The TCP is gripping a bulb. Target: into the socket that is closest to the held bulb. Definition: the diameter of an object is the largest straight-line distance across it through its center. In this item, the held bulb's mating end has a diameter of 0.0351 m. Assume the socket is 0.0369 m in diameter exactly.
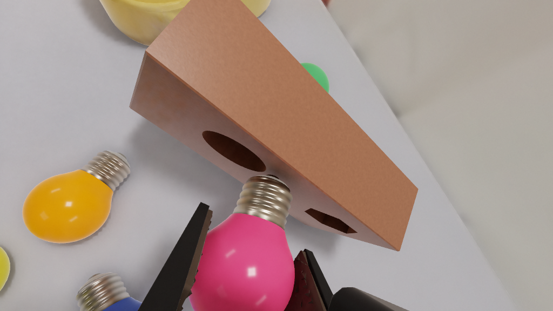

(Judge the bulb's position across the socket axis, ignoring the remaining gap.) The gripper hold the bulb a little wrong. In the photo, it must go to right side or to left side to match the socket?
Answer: Left side

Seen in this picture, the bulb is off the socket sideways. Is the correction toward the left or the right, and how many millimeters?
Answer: Toward the left, 23.1 mm

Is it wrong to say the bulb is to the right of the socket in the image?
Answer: No

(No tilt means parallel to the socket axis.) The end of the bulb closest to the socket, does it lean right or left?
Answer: It leans left.

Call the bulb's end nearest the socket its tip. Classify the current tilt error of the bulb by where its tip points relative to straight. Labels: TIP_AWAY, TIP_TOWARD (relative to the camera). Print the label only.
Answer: TIP_AWAY

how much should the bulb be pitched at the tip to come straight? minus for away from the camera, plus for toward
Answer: +11°

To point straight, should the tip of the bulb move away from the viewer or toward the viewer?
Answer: toward
